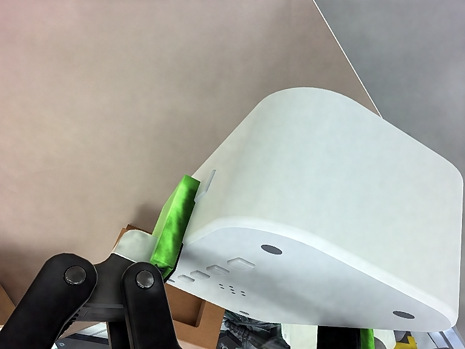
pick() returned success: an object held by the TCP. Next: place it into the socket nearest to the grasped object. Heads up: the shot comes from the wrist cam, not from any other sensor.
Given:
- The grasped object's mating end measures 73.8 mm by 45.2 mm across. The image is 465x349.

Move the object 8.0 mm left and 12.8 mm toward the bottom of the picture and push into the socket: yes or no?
No. That move goes the wrong way. Tilt the object's rear end 4.2° left and 9.8° toward the top of the picture, pivoting on its leading end. Twist it 2.7° counterclockwise, as seen from its rear end. Move the object 8.0 mm left and 12.8 mm toward the top of the picture. Then slide it straight in.
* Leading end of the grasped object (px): [213, 259]
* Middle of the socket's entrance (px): [165, 285]
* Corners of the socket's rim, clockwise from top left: [133, 245], [213, 274], [198, 328], [110, 298]
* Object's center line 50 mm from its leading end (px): [250, 246]
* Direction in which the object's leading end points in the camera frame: [-0.39, 0.32, 0.86]

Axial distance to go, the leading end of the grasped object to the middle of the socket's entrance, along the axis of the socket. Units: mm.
Can't tell exactly from this far: about 110 to 144 mm. A closer look would help.
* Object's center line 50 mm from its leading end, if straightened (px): [243, 227]
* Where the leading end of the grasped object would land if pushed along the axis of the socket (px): [173, 301]
